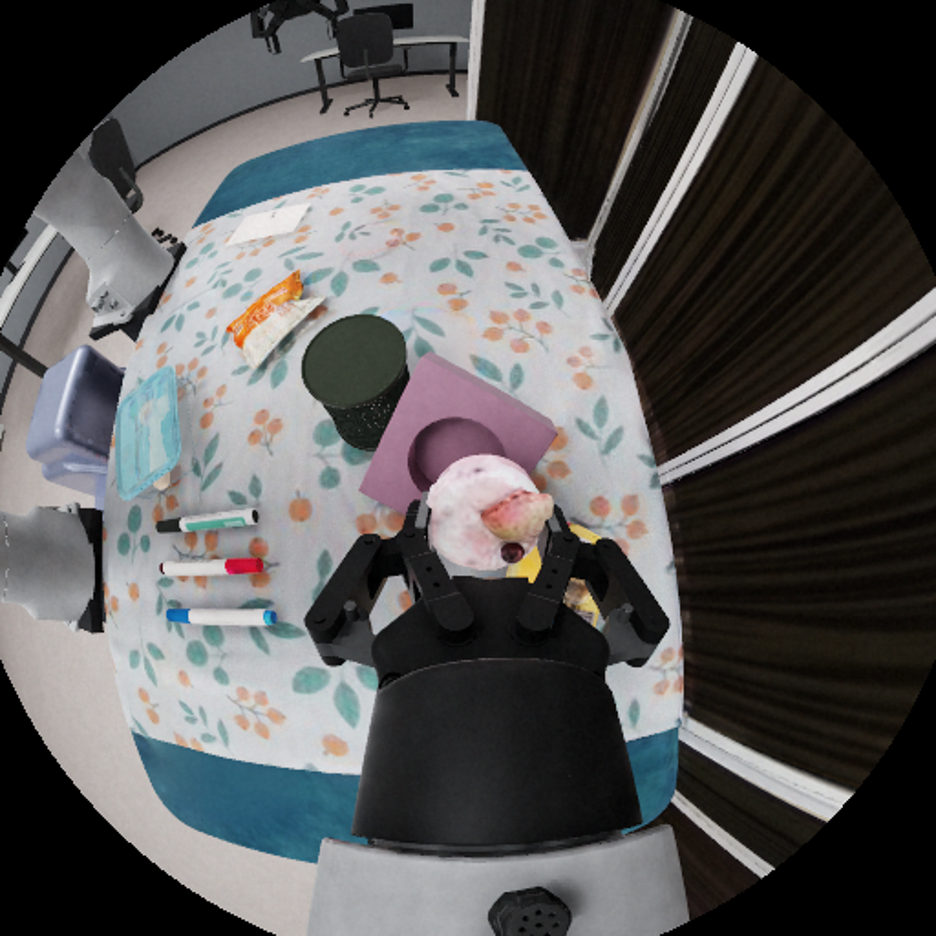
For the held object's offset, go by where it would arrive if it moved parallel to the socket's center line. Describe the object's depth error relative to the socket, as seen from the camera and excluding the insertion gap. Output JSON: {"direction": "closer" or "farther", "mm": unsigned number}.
{"direction": "farther", "mm": 3.6}

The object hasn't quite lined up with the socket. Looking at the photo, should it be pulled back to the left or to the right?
It should be pulled back to the left.

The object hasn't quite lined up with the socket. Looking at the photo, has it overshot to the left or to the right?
It has overshot to the right.

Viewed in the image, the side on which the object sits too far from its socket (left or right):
Right
